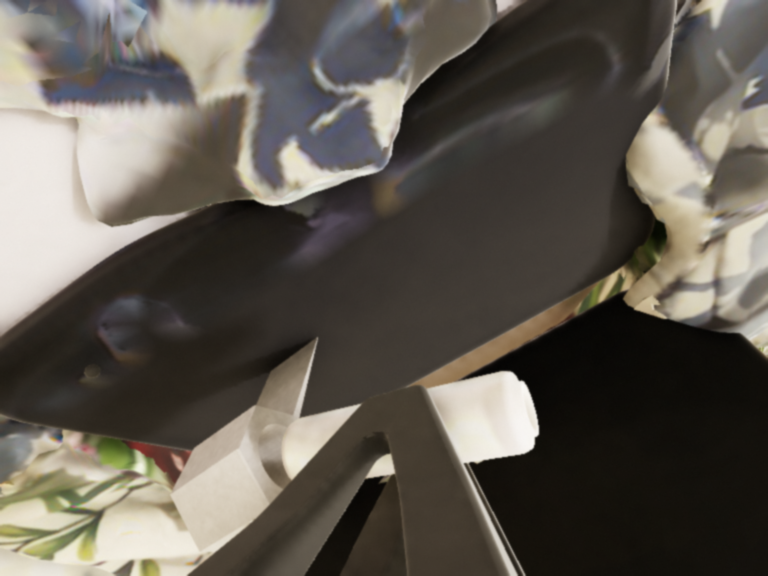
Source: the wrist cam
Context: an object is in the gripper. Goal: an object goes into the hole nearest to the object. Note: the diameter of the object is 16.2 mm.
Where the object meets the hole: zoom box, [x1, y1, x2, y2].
[180, 160, 590, 570]
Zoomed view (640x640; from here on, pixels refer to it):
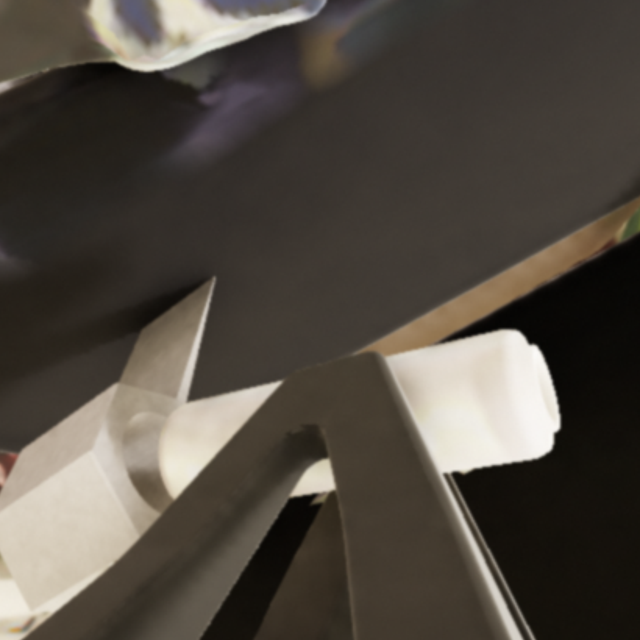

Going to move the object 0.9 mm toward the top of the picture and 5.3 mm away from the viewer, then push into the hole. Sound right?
No. Swing the object's tail end 17.1° toward the top of the picture and 4.0° away from the viewer, pivoting on its leading end. Then make that move, and slide it straight in.

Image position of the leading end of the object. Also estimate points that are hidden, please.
(182, 457)

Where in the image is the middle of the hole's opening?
(164, 462)

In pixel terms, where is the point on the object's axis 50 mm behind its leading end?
(484, 399)

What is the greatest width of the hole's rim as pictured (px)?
113 px

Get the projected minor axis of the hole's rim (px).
71 px

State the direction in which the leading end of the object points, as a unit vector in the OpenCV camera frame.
[-0.87, 0.30, 0.39]

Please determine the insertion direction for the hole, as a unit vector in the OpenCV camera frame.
[-0.77, 0.57, 0.29]

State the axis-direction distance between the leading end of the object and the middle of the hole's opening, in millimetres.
7.4 mm

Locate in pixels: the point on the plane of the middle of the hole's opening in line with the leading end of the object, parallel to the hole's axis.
(149, 479)

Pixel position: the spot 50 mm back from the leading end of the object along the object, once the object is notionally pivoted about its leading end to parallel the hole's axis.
(440, 291)
